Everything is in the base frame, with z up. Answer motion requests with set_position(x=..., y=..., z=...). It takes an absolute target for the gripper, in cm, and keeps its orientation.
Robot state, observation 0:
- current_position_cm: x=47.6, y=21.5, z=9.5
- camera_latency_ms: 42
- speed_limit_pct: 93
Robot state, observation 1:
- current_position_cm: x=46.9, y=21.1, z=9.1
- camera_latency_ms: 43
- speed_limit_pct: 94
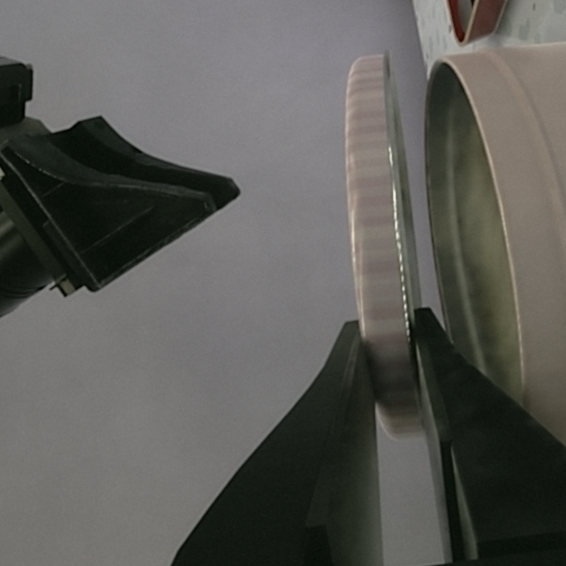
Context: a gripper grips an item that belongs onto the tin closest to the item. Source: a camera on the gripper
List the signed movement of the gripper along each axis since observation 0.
x=-0.7, y=-0.4, z=-0.4
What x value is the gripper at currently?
46.9
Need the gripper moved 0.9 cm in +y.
set_position(x=46.9, y=22.0, z=9.1)
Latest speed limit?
94%
